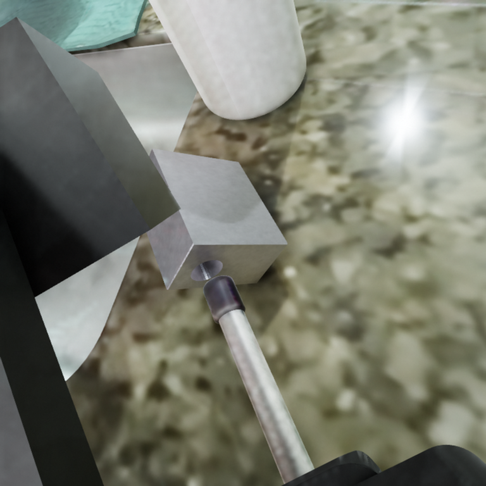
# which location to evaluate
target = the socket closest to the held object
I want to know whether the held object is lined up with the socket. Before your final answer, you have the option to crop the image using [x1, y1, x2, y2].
[140, 220, 300, 380]
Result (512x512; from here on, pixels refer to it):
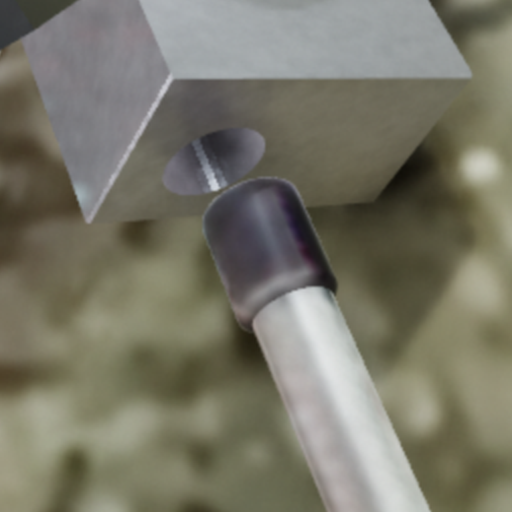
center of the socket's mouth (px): [214, 162]
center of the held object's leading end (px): [247, 203]
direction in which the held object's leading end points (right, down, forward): [-0.37, -0.75, 0.55]
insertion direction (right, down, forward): [-0.40, -0.75, 0.53]
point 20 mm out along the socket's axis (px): [268, 285]
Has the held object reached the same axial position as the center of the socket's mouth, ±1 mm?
no
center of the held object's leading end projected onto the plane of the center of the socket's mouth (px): [232, 169]
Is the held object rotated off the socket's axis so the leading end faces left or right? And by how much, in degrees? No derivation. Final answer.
1 degree right
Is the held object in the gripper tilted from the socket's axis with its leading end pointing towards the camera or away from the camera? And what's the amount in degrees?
1 degree away
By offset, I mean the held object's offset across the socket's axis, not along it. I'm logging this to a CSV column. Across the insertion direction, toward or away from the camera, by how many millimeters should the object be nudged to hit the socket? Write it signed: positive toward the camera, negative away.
3.8
